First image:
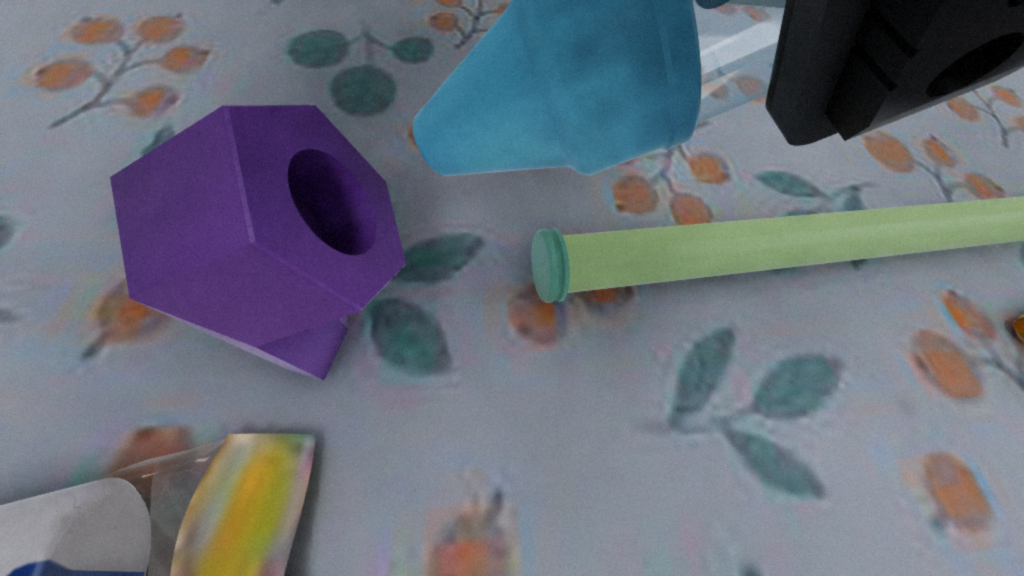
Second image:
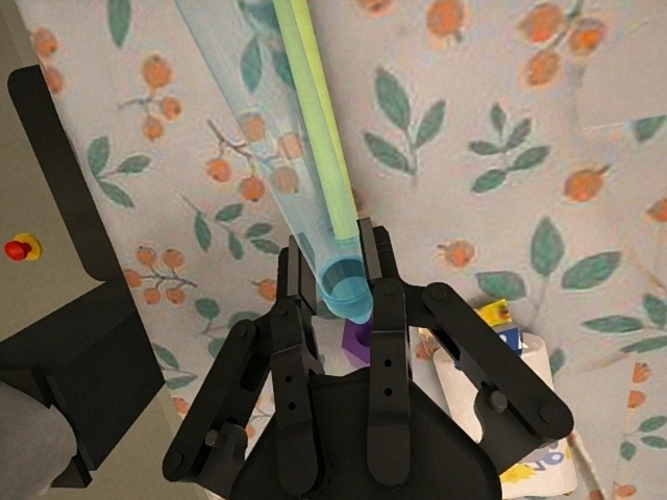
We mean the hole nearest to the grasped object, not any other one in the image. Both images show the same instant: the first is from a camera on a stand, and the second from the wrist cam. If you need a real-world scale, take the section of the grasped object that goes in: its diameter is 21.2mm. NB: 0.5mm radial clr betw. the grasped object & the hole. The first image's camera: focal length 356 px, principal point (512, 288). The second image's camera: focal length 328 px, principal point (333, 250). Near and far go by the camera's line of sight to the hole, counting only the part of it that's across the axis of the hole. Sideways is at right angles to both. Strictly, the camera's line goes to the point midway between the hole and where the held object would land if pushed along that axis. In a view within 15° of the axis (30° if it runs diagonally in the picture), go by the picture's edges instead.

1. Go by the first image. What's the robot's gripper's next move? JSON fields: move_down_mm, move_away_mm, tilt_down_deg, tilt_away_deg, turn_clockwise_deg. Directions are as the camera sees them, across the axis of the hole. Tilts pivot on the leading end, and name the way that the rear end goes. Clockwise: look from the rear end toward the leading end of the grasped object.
{"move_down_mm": 2.1, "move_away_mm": -1.5, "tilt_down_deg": 1, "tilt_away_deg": 0, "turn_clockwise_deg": 0}

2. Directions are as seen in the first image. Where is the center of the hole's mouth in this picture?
(338, 203)

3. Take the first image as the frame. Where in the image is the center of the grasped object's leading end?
(428, 148)

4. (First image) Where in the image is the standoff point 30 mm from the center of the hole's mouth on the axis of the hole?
(467, 144)

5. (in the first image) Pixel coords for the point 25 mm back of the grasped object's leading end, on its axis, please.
(554, 86)

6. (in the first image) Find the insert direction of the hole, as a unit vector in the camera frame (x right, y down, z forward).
[-0.91, 0.29, 0.28]

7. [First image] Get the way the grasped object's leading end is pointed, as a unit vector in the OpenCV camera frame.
[-0.91, 0.30, 0.29]

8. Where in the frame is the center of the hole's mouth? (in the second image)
(371, 332)

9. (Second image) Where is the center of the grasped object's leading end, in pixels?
(361, 316)

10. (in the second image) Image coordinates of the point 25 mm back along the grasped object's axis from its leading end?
(352, 295)

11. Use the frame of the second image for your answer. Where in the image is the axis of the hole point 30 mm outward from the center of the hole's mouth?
(362, 308)

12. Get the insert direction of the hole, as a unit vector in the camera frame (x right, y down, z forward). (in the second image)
[0.25, 0.66, 0.71]

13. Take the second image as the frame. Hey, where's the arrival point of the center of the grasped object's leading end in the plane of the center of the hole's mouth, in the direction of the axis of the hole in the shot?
(367, 333)

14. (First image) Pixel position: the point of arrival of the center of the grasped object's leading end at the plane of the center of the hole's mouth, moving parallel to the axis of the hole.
(336, 191)
